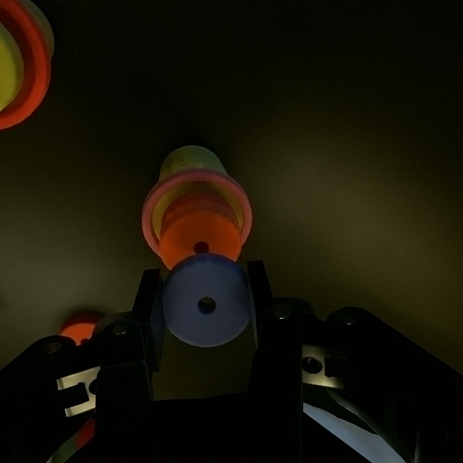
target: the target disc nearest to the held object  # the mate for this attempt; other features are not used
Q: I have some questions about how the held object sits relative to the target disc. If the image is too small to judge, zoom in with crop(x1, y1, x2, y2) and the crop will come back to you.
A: crop(100, 160, 290, 350)
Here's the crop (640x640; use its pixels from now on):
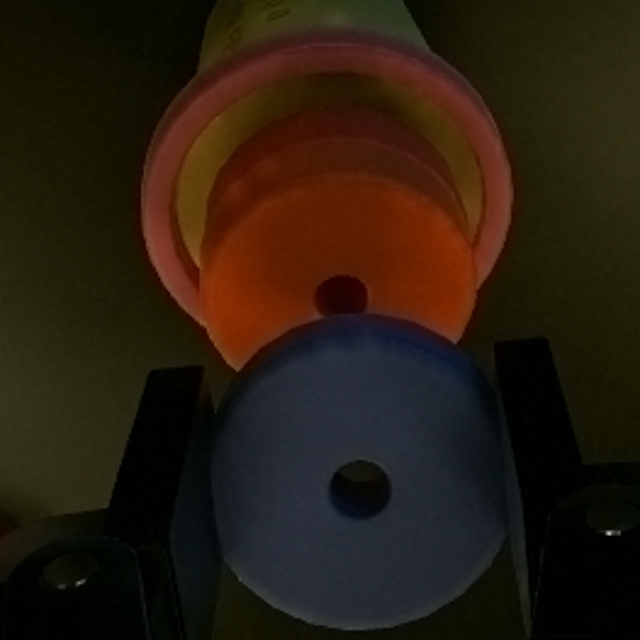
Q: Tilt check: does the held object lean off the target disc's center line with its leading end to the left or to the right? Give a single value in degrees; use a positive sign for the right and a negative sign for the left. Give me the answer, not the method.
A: 4
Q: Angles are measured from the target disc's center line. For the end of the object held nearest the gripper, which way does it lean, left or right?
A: left
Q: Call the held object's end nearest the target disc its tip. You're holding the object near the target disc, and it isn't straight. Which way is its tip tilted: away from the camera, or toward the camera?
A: away
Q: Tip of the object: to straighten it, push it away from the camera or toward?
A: Toward
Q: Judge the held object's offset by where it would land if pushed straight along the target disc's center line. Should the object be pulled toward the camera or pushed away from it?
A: pulled
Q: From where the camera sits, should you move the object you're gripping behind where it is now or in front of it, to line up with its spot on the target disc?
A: In front
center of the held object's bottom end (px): (361, 453)
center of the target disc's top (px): (342, 299)
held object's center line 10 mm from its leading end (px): (360, 486)
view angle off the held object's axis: 22°
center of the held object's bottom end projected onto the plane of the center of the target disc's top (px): (345, 352)
